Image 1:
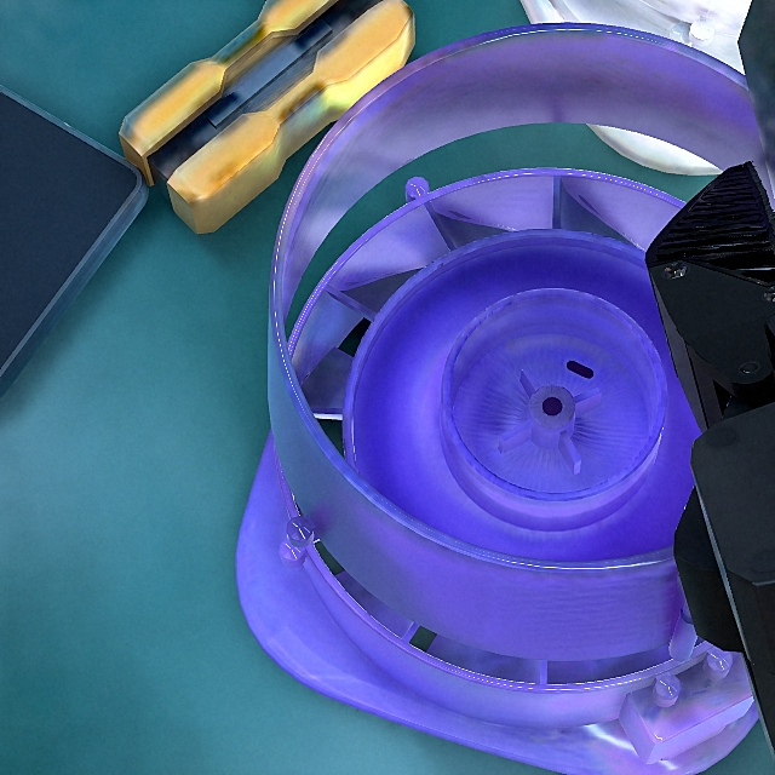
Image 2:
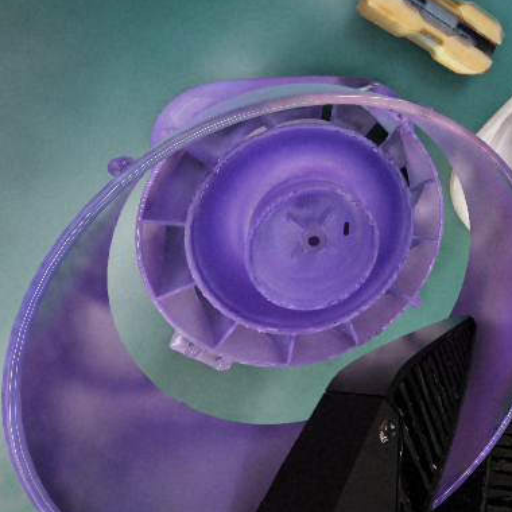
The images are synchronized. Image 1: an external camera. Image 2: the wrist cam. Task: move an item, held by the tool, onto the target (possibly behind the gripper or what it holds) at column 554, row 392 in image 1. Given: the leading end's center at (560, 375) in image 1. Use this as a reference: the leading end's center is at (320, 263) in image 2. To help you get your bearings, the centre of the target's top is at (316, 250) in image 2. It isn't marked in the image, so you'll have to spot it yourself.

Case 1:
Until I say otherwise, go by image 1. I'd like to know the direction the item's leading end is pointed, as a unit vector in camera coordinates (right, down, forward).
[0.03, 0.36, 0.93]

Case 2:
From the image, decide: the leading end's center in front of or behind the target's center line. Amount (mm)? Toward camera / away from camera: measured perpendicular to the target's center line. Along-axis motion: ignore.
0 mm

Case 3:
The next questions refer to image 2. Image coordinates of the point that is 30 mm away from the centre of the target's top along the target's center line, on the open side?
(326, 290)

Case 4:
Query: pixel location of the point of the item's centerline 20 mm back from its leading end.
(329, 291)

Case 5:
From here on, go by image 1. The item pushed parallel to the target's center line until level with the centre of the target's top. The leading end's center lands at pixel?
(558, 391)

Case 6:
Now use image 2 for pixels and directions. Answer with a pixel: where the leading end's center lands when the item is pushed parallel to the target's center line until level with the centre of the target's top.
(317, 252)

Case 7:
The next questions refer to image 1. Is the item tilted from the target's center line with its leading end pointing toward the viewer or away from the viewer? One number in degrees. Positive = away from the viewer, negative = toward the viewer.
-1

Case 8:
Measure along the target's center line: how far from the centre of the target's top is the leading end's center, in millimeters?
10 mm

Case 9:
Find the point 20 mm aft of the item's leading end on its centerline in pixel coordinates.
(564, 340)

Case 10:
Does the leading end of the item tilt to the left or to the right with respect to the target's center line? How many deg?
Right, 1°

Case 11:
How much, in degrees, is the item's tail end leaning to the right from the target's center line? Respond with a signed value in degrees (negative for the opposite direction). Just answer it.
-1

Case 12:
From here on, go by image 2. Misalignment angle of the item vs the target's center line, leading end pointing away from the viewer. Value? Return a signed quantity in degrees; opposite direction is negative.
1

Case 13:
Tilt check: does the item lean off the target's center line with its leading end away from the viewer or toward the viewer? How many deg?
Away, 1°
